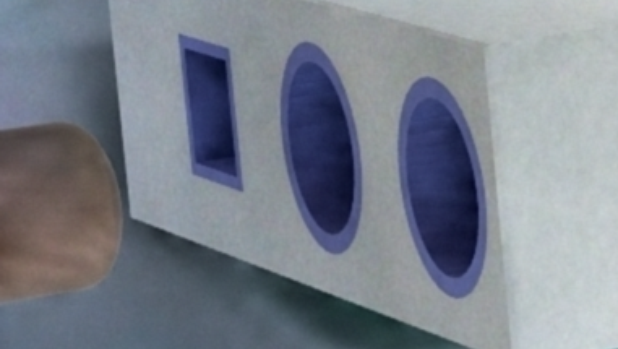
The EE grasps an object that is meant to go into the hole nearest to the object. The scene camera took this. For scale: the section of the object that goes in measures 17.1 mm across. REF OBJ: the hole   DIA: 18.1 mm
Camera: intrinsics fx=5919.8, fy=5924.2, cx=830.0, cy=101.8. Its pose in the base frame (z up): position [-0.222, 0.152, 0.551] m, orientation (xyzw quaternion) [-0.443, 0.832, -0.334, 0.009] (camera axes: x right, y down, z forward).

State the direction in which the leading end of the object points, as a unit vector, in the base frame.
[-0.30, -0.95, 0.00]
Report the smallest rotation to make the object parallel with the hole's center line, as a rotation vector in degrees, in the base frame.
[0, 0, 0]
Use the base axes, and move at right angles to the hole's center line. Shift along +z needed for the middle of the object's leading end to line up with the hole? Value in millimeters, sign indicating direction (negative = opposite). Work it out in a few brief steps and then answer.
Move toward the bottom of the picture ≈ -1.7 mm, along [-0.82, 0.26, -0.52]
Move to the far side ≈ 5.1 mm, along [0.49, -0.16, -0.86]
z: -1.7 × -0.52 + 5.1 × -0.86 = -3.5 mm
Final answer: -3.5
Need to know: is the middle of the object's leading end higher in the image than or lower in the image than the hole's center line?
Lower
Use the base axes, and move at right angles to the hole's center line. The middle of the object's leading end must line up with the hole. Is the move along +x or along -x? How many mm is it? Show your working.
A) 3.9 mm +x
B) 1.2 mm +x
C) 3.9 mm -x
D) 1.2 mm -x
Move toward the bottom of the picture ≈ -1.7 mm, along [-0.82, 0.26, -0.52]
Move to the far side ≈ 5.1 mm, along [0.49, -0.16, -0.86]
x: -1.7 × -0.82 + 5.1 × 0.49 = 3.9 mm
Final answer: A
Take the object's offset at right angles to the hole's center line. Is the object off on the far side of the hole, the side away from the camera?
No
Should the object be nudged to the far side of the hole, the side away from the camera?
Yes
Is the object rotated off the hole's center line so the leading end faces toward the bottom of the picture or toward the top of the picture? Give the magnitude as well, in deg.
0°
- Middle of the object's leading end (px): (111, 198)
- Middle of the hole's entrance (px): (320, 148)
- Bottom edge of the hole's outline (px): (334, 234)
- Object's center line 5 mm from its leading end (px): (65, 206)
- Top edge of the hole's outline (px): (306, 61)
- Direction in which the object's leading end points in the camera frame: [0.89, -0.14, 0.43]
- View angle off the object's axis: 72°
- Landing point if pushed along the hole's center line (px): (340, 161)
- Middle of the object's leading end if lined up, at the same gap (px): (93, 184)
